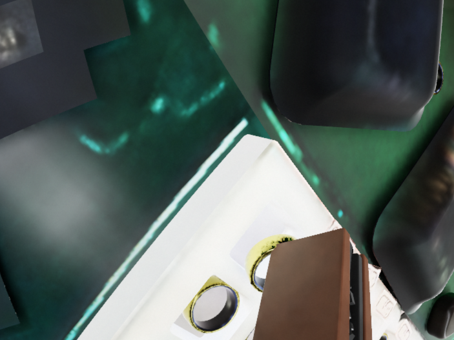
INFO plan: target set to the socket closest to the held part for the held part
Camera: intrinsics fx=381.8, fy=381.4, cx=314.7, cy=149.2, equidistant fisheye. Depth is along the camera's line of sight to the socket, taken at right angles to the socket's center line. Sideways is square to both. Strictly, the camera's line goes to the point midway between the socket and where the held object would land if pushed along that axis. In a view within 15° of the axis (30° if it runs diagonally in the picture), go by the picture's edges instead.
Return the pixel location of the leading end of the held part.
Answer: [274, 258]
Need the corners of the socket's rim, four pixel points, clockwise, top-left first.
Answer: [272, 197], [306, 236], [267, 288], [227, 255]
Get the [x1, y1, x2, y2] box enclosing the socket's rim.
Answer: [227, 197, 306, 288]
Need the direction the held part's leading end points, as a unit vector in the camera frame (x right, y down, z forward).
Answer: [-0.43, -0.40, 0.81]
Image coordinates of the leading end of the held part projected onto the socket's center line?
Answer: [283, 252]
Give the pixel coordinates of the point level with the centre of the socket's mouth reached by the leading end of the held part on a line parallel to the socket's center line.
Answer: [260, 251]
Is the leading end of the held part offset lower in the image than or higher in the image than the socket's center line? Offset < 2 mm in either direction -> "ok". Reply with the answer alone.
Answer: lower
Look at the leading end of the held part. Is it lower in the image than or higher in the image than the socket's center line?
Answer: lower
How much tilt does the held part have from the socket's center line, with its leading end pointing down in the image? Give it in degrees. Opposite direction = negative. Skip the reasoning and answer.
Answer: -21
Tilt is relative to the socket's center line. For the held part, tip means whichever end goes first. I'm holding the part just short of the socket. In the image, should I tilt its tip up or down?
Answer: Down
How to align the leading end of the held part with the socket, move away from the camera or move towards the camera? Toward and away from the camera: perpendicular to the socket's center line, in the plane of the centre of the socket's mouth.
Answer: away
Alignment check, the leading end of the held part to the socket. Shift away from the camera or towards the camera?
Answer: away
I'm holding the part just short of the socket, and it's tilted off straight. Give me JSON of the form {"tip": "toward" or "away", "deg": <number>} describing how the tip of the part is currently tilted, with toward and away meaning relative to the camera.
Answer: {"tip": "away", "deg": 5}
